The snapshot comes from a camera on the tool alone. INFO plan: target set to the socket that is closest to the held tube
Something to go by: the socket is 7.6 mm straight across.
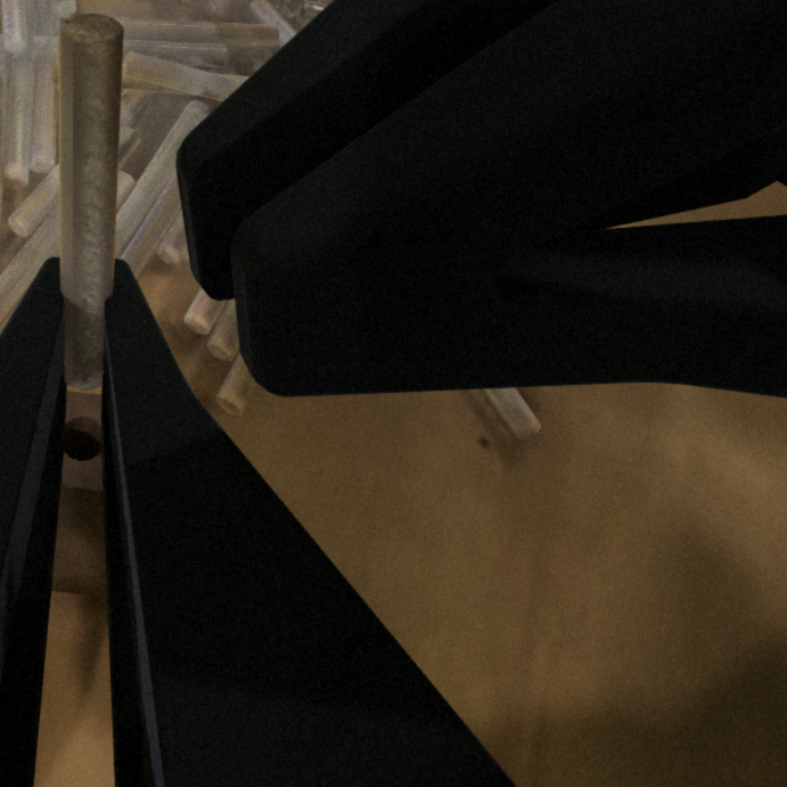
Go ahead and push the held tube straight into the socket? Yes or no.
No. Swing the held tube's back end 4° toward the camera, pivoting on its leading end. Move the held tube 5.9 mm away from the camera. Then push it straight in.
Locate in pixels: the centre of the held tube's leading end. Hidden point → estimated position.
(85, 371)
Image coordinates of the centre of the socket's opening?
(82, 438)
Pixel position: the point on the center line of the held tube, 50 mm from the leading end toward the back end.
(90, 54)
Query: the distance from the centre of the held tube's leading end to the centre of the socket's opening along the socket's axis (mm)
26.4 mm
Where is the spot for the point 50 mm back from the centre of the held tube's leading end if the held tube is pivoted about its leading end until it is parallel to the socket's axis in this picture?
(96, 70)
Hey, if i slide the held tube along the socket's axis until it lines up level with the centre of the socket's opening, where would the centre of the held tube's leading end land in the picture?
(81, 474)
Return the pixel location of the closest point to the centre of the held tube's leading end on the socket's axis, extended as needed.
(86, 335)
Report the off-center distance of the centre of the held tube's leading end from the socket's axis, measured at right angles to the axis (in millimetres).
6.0 mm
